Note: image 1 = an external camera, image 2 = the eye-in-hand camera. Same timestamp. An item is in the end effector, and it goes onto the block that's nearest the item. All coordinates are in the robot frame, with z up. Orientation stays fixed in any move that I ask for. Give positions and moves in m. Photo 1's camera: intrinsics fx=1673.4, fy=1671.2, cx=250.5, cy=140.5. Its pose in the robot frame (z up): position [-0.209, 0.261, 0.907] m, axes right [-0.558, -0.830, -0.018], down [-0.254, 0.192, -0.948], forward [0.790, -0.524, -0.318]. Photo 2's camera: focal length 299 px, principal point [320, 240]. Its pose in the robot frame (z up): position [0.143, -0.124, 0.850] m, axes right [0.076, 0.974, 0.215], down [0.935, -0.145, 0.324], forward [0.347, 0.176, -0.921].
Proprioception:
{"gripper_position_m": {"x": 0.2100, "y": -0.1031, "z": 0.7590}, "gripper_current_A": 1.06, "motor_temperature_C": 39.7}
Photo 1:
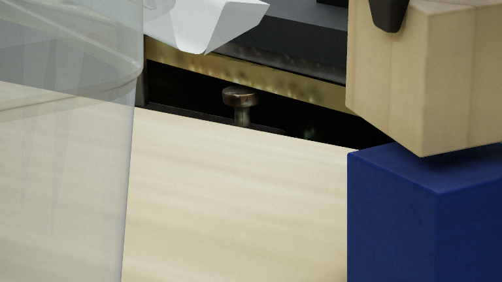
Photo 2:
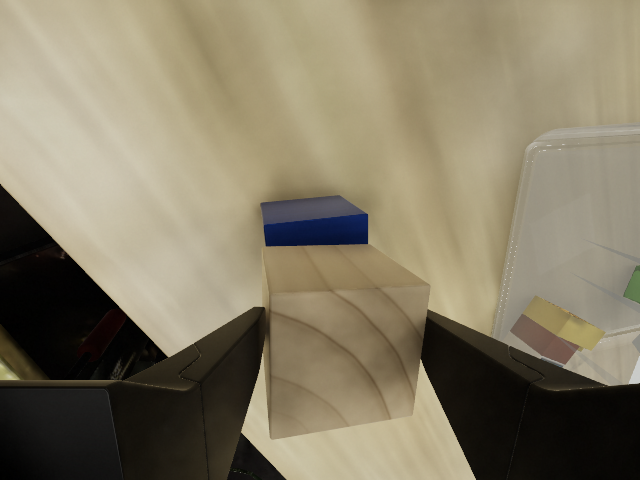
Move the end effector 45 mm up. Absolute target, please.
{"x": 0.2100, "y": -0.1031, "z": 0.8040}
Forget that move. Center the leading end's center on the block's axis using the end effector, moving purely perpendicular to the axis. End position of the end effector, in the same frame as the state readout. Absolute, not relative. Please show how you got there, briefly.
Now at {"x": 0.2100, "y": -0.1031, "z": 0.7590}
Move by {"x": -0.0092, "y": 0.0051, "z": 0.0000}
x: 0.2100 - 0.0092 = 0.2008
y: -0.1031 + 0.0051 = -0.0980
z: 0.7590 + 0.0000 = 0.7590
Final answer: {"x": 0.2008, "y": -0.0980, "z": 0.7590}
